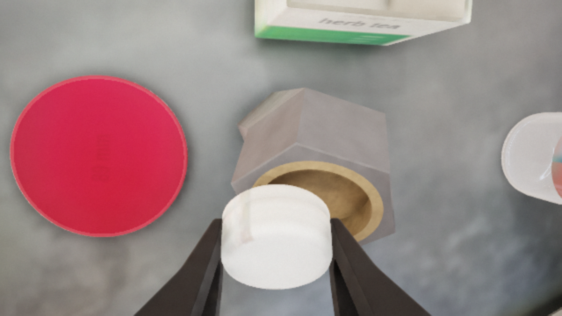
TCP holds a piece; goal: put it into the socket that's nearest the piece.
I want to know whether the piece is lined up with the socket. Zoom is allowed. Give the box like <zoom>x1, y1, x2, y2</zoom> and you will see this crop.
<zoom>130, 0, 410, 280</zoom>
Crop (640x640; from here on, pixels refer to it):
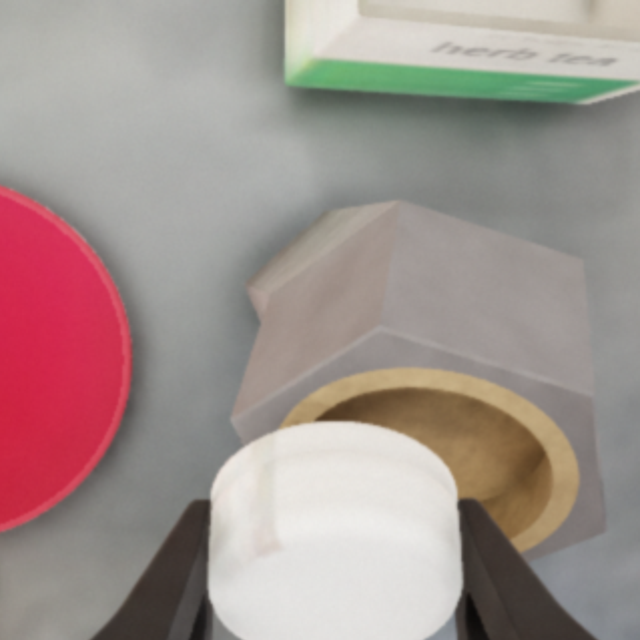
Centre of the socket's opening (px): (422, 479)
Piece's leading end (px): (334, 499)
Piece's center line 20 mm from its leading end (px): (335, 602)
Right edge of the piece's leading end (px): (455, 502)
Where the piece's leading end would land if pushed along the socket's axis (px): (341, 461)
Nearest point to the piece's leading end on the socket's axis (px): (418, 518)
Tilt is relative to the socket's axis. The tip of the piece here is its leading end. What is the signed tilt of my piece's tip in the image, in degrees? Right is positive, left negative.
-9°
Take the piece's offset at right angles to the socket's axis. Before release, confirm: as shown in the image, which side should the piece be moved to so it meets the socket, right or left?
Right
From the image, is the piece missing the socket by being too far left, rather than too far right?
Yes
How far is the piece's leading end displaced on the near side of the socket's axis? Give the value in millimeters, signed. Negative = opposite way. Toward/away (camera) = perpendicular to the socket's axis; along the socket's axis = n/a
+1.6
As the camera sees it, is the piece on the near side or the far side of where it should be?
the near side
